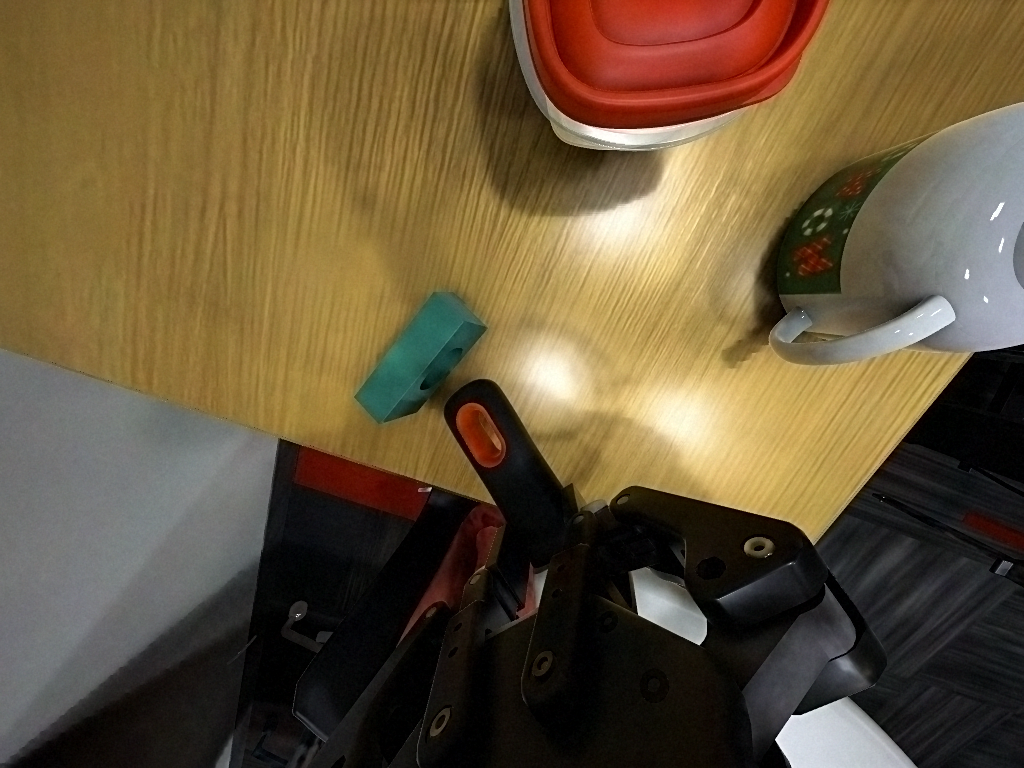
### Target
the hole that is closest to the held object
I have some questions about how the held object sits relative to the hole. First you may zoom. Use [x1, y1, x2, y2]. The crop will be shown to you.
[340, 230, 670, 560]
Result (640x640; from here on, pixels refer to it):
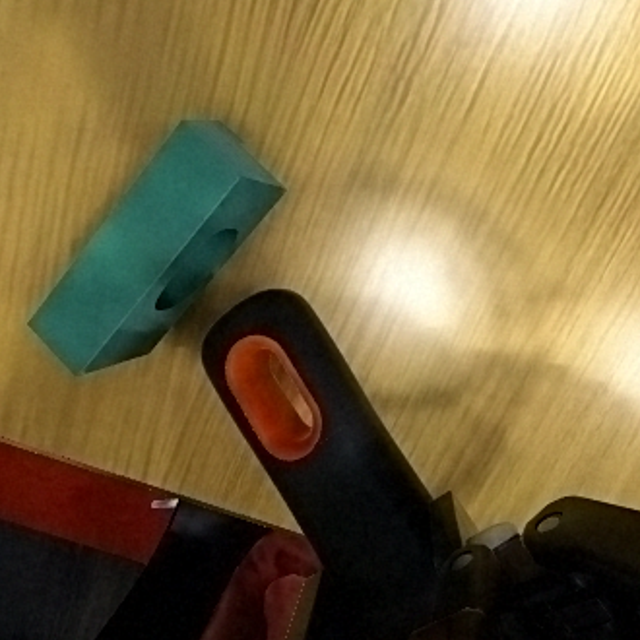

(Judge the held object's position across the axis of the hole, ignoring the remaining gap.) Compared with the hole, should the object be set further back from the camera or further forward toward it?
Further back

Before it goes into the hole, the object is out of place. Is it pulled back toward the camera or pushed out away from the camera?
Pulled back
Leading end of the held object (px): [237, 307]
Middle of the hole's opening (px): [196, 270]
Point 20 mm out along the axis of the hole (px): [237, 311]

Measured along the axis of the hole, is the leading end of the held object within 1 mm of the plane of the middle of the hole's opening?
No
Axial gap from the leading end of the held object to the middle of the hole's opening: 23.7 mm
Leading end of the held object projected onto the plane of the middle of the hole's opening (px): [184, 253]
